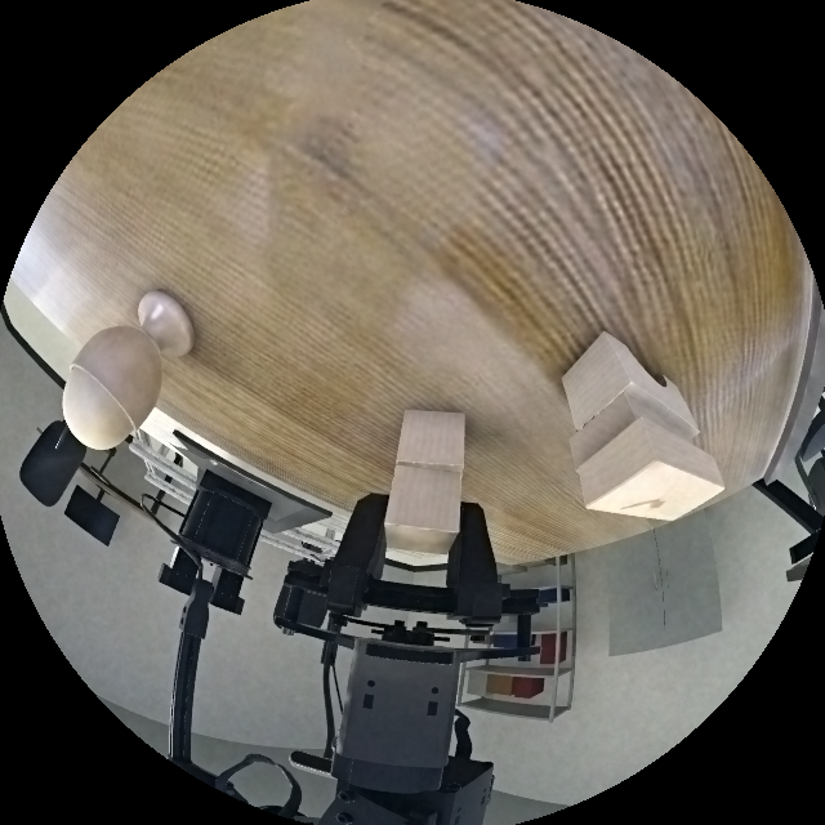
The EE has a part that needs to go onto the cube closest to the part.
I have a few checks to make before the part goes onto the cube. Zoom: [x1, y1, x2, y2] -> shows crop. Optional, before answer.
[340, 450, 490, 600]
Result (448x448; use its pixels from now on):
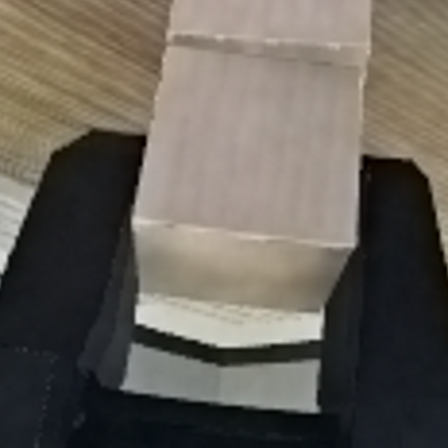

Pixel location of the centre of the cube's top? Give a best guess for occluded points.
(268,88)

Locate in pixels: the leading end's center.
(256,103)

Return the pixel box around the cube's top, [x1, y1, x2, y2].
[165, 32, 372, 134]

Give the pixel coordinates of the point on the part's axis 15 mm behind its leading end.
(246,187)

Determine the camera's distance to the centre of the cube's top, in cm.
13.9 cm

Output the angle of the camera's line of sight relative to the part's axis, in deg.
59

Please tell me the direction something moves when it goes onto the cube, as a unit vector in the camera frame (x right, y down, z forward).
[0.13, -0.76, 0.64]

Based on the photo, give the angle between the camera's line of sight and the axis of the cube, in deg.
63

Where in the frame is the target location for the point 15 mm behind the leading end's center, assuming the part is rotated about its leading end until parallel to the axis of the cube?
(245,191)

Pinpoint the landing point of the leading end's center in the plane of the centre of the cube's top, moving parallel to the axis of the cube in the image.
(257,93)

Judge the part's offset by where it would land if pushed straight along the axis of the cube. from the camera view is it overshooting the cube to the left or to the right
to the left

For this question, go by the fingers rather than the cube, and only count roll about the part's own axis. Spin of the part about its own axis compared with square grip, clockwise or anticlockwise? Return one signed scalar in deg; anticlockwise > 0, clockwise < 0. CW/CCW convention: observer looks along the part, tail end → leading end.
-1

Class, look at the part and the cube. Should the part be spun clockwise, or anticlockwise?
anticlockwise

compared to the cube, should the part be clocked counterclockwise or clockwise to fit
counterclockwise

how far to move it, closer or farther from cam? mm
closer, 2 mm

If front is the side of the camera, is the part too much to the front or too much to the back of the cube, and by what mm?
Too much to the back, 2 mm.

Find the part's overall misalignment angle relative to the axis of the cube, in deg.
5
